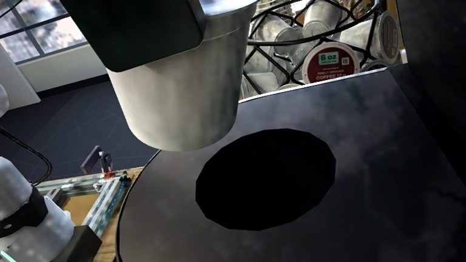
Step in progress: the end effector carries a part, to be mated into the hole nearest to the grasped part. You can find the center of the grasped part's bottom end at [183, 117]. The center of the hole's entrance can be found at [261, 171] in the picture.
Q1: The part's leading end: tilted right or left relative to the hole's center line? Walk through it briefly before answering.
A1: Leading end at [183, 117]
20 mm back along its center line: [177, 65]
If it were straight, that would be at [159, 63]
The difference has a component of 17.6 px right
At about 3.32 px/mm, that's 17.6 / 3.32 = 5.3 mm
Its tail end leans asin(5.3 / 20) = 15° that way, so its leading end points left
Answer: Left

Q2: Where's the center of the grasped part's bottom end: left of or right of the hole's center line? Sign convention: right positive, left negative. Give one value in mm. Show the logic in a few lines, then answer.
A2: Leading end at [183, 117], hole at [261, 171]
Gap along the axis ≈ 33.5 mm
Pushed straight in, it lands at [214, 186]
Its miss has a component of 49.7 px left
Scale that way ≈ 2.55 px/mm
Offset = 49.7 / 2.55 = 19.5 mm
Answer: -19.5

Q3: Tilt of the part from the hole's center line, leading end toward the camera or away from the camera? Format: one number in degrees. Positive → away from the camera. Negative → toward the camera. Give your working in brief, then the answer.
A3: If it were straight, the part would be seen about 63° from end-on
It's seen about 50° from end-on
Its tail end leans 63 - 50 = 13° toward the camera, so its leading end points away from the camera
Answer: 13
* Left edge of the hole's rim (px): [194, 198]
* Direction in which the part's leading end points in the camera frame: [-0.03, 0.74, 0.67]
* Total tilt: 20°
